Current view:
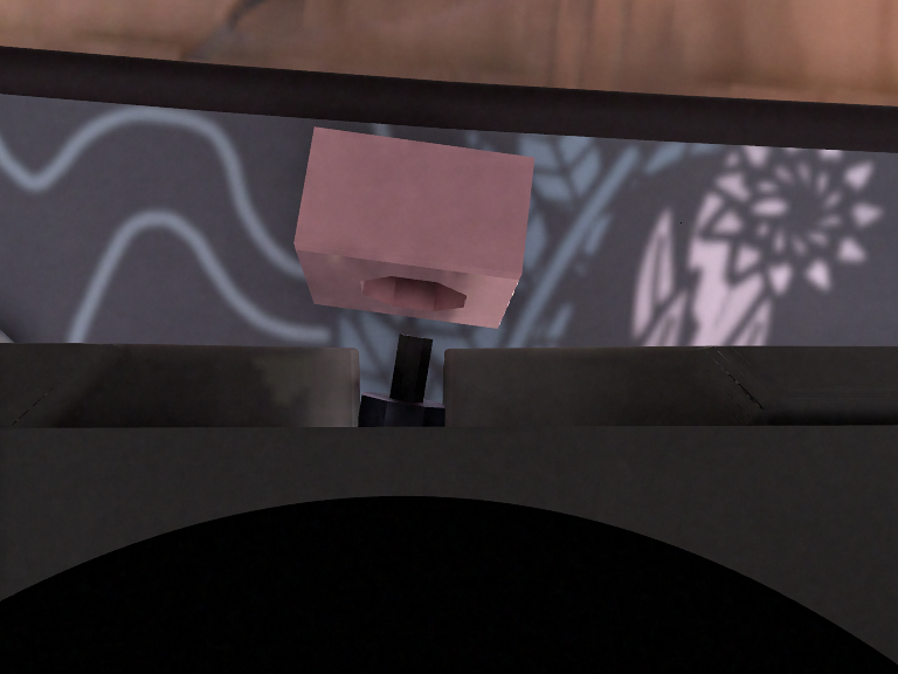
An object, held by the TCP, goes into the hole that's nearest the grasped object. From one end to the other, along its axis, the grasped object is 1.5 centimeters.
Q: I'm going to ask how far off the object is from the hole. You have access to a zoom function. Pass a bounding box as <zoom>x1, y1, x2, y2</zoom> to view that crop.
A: <zoom>280, 230, 540, 490</zoom>
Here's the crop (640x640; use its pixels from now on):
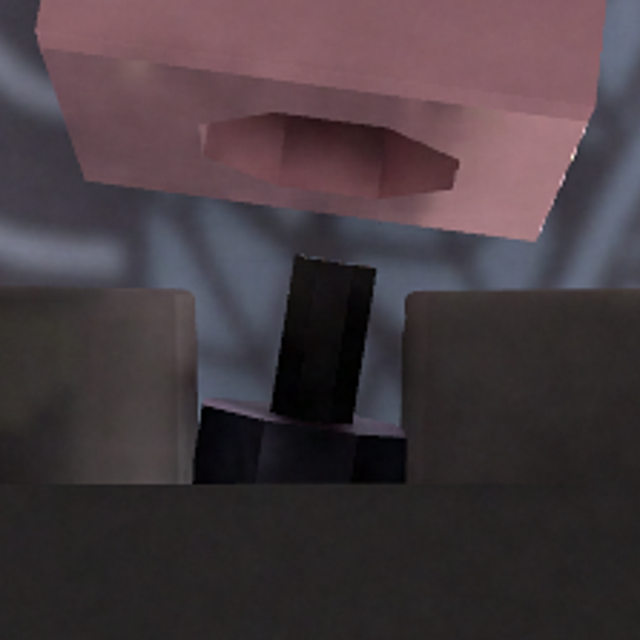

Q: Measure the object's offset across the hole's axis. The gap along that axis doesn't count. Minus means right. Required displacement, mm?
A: 0.9 mm

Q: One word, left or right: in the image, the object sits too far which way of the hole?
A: right

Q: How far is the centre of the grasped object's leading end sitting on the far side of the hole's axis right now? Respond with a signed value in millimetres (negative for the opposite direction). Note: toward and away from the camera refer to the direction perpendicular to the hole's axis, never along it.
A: 5.9

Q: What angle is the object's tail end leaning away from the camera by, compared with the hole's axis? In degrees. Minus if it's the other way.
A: 14

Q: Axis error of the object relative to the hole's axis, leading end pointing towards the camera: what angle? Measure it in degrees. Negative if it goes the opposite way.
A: 14

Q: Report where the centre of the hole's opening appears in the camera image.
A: (328, 158)

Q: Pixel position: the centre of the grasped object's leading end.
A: (335, 261)

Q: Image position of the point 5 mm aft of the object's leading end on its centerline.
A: (318, 372)

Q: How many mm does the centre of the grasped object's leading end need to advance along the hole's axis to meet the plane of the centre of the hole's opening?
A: 2.9 mm

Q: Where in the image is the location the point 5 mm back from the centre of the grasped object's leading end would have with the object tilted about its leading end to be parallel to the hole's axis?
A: (320, 371)

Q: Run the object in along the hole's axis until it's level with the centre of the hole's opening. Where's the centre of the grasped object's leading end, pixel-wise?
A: (344, 197)
